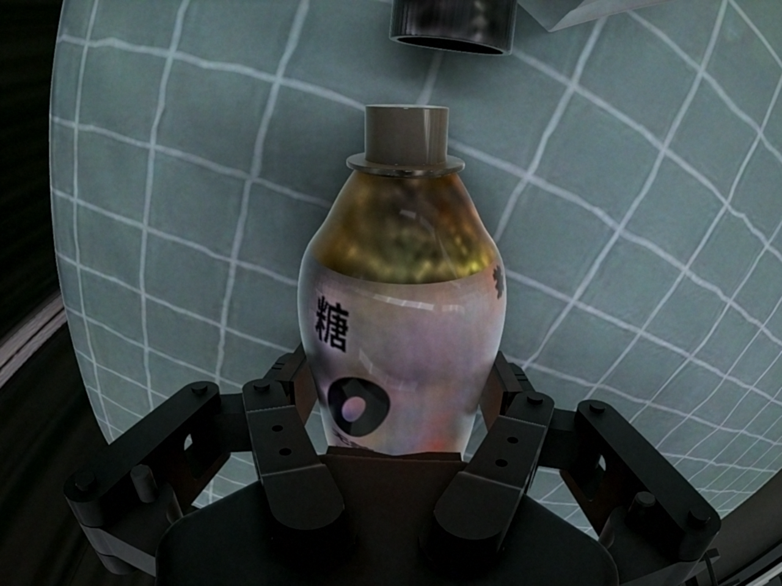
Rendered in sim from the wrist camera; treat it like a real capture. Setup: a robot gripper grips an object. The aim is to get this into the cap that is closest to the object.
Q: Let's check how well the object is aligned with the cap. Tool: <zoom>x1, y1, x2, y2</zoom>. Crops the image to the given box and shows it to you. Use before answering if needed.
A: <zoom>200, 0, 630, 430</zoom>
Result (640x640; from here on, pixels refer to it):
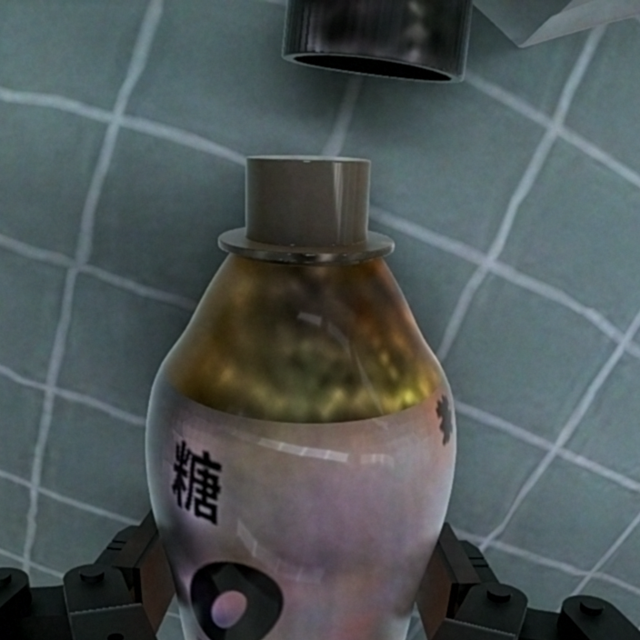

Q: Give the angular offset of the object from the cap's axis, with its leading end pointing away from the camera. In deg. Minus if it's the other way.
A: +1.3
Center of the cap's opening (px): (372, 67)
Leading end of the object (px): (308, 157)
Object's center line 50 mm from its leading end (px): (303, 408)
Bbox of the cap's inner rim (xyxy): [293, 54, 451, 80]
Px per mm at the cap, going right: 5.8
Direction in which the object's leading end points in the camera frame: [0.01, -0.87, -0.50]
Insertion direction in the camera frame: [0.08, -0.85, -0.52]
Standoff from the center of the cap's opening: 17.8 mm
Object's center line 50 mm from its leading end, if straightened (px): (284, 404)
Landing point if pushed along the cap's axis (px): (317, 60)
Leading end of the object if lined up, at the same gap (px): (361, 162)
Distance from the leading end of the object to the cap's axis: 9.6 mm
